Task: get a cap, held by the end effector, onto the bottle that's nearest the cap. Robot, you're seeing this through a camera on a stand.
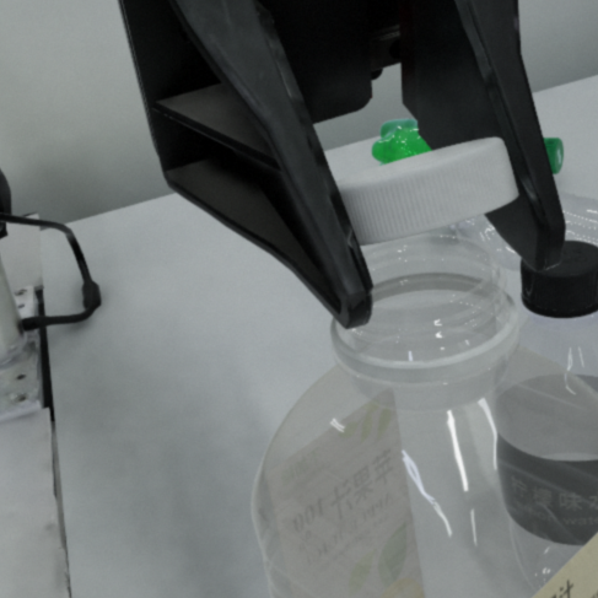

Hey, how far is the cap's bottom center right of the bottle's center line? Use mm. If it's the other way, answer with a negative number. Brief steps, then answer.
Bottom at (424, 219), bottle at (414, 268)
Gap along the axis ≈ 10.7 mm
Pushed straight on, it lands at (430, 264)
Its miss has a component of 15.6 px right
Scale that way ≈ 4.73 px/mm
Offset = 15.6 / 4.73 = 3.3 mm
So: 3.3
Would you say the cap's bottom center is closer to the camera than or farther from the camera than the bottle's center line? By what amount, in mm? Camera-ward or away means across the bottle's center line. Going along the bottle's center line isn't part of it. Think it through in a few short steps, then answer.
Bottom at (424, 219), bottle at (414, 268)
Gap along the axis ≈ 10.7 mm
Pushed straight on, it lands at (430, 264)
Its miss has a component of 2.6 px farther from the camera
Scale that way ≈ 2.09 px/mm
Offset = 2.6 / 2.09 = 1.2 mm
So: farther, 1.2 mm
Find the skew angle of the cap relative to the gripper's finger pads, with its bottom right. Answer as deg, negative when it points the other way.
0
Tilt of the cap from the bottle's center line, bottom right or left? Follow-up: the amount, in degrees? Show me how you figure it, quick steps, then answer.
Bottom at (424, 219)
10 mm back along its center line: (412, 173)
If it were straight, that would be at (419, 175)
The difference has a component of 6.7 px left
At about 4.92 px/mm, that's 6.7 / 4.92 = 1.4 mm
Its top leans asin(1.4 / 10) = 8° that way, so its bottom points right
So: right, 8°
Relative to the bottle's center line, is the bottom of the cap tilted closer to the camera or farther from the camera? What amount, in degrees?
closer, 17°
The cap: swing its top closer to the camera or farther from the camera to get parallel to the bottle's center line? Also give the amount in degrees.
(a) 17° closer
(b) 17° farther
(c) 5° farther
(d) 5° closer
a
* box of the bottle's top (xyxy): [334, 233, 499, 309]
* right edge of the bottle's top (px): (499, 258)
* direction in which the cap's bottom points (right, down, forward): [0.29, 0.95, 0.13]
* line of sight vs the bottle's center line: 63°
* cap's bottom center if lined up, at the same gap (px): (409, 223)
